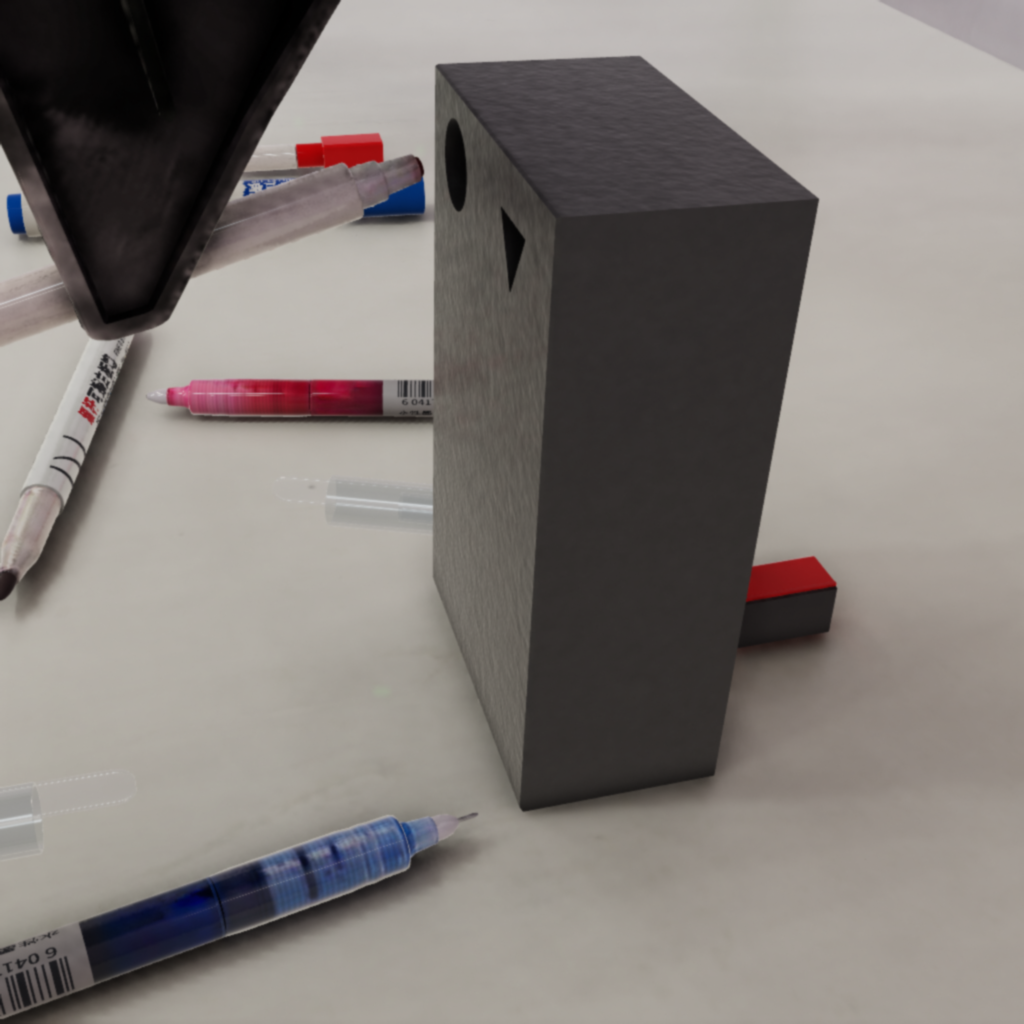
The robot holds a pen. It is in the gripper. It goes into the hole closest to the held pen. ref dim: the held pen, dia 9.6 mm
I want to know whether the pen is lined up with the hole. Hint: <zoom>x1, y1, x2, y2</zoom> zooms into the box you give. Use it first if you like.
<zoom>210, 20, 530, 340</zoom>
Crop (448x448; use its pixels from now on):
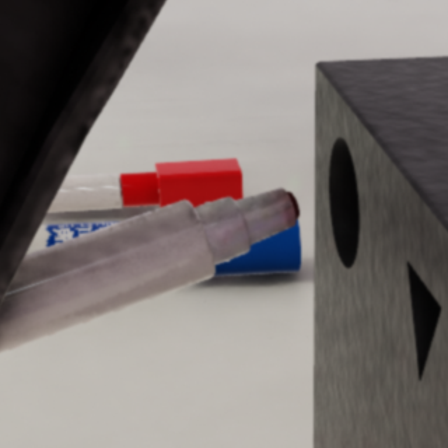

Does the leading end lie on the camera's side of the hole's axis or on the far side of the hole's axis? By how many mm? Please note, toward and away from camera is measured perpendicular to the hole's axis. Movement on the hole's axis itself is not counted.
far side, 0.5 mm

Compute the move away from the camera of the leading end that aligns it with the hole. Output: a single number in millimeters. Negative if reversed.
-0.5

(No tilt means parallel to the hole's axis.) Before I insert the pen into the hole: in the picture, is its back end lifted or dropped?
Dropped

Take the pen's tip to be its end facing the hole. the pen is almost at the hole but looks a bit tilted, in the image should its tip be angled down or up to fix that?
its tip should be angled down.
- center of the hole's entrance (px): (343, 203)
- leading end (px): (296, 203)
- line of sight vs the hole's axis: 77 degrees
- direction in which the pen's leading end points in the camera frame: [0.91, -0.38, 0.19]
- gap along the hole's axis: 5.8 mm
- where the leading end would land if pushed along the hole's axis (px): (342, 201)
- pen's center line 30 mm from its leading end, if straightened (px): (45, 218)
